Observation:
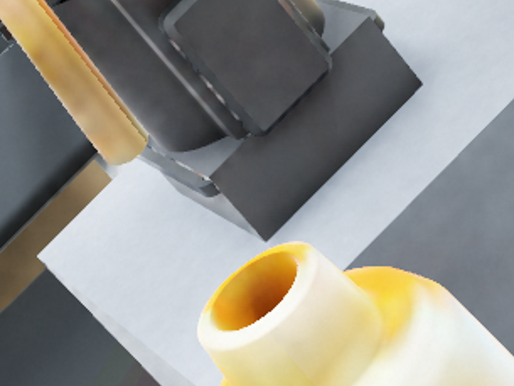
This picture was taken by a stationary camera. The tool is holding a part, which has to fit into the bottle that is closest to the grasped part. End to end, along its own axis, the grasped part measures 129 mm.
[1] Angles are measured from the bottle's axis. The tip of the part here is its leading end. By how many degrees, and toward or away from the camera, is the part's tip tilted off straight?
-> 8.6 degrees, away from the camera.
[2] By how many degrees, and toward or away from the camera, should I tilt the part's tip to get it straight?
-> 8.6 degrees, toward the camera.
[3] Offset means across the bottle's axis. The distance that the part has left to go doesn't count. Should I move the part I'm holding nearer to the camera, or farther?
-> I should move it nearer.
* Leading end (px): (130, 150)
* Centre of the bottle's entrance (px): (253, 292)
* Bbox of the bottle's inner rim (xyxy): [211, 254, 297, 331]
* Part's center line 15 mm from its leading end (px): (62, 79)
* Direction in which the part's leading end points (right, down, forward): [0.62, 0.57, 0.54]
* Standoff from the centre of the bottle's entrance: 27 mm
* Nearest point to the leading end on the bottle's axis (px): (132, 158)
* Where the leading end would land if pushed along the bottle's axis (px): (250, 283)
